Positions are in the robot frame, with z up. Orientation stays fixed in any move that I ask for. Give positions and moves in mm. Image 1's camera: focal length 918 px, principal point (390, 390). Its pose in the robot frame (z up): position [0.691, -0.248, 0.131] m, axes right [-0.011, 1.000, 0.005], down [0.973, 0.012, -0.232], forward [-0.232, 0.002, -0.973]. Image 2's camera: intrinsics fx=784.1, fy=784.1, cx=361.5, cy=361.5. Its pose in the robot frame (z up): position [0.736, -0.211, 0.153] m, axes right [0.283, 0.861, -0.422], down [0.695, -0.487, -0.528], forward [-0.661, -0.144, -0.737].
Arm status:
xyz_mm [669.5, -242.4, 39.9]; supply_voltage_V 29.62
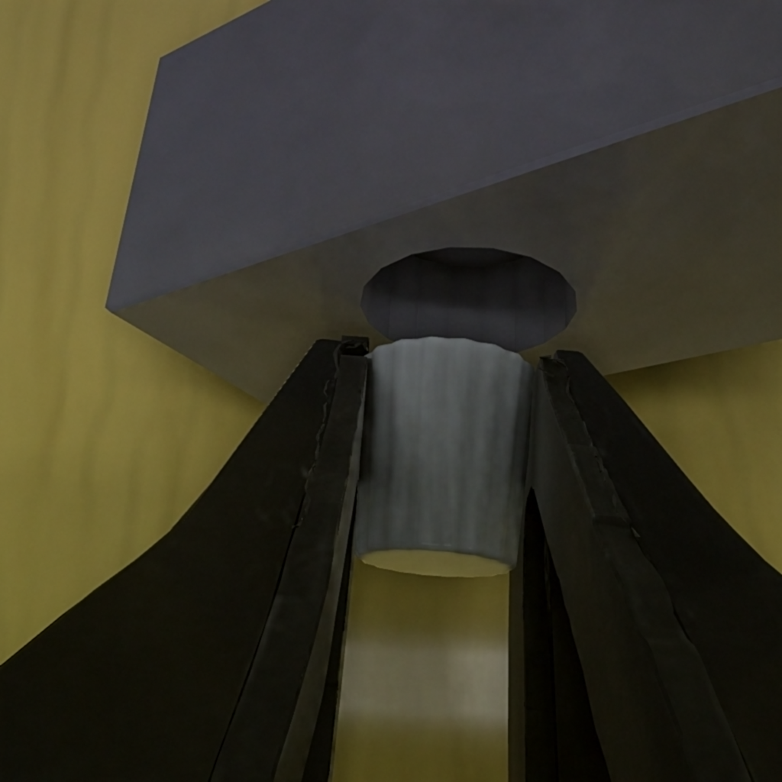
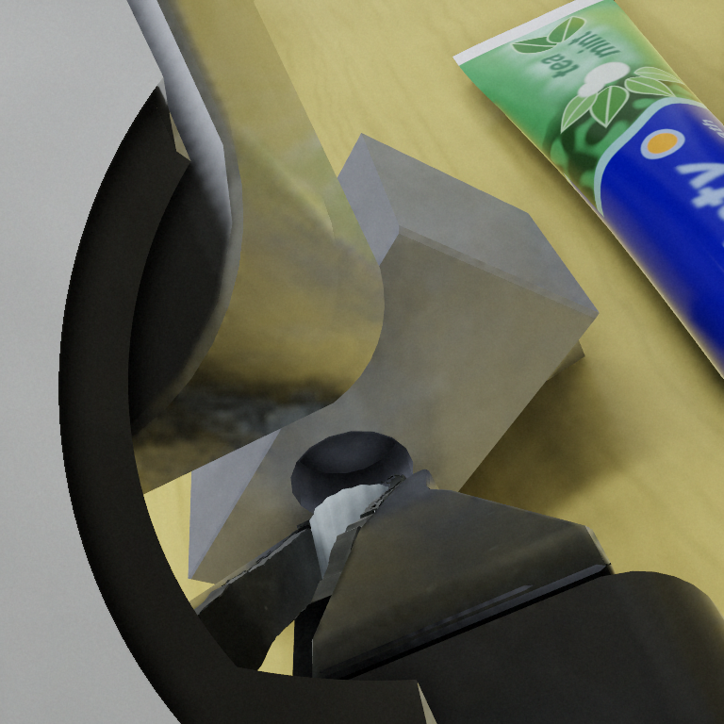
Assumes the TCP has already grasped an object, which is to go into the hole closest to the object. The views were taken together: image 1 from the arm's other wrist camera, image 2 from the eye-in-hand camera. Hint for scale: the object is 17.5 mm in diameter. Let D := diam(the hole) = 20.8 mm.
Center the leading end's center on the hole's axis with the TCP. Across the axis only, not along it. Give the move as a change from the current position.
[-0.8, 1.5, 4.3]
